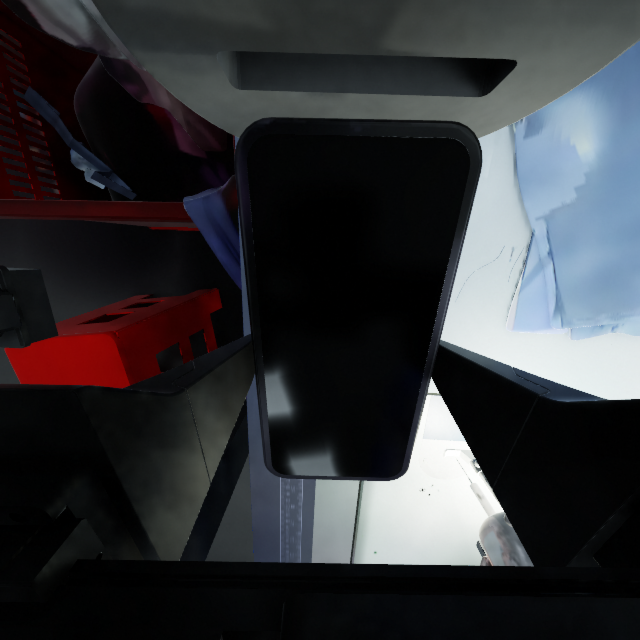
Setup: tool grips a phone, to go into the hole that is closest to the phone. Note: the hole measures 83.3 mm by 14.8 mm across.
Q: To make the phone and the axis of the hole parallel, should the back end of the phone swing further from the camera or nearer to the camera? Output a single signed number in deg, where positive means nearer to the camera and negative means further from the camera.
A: 6

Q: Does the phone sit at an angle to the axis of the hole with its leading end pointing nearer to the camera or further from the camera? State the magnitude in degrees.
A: 6 degrees nearer

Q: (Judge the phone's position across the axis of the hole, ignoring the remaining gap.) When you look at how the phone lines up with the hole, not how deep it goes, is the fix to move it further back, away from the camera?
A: No

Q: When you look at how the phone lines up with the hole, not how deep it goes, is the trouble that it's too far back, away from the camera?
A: Yes

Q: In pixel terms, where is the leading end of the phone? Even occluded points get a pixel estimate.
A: (358, 124)

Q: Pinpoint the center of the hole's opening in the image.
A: (362, 76)

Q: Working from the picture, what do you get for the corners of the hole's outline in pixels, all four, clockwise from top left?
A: (212, 50), (523, 59), (485, 97), (233, 89)

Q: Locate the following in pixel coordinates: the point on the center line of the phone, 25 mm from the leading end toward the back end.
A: (352, 210)

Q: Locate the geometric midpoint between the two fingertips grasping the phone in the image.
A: (337, 346)

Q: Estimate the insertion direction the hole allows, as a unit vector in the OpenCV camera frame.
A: [0.04, -0.96, -0.26]

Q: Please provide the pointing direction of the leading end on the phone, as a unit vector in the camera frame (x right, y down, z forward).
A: [0.02, -0.93, -0.37]

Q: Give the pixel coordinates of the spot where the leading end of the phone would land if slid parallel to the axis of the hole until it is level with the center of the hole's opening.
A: (361, 80)

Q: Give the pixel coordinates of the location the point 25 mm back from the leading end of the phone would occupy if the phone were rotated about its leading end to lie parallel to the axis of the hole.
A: (352, 209)

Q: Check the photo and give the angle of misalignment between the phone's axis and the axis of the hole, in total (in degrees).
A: 6
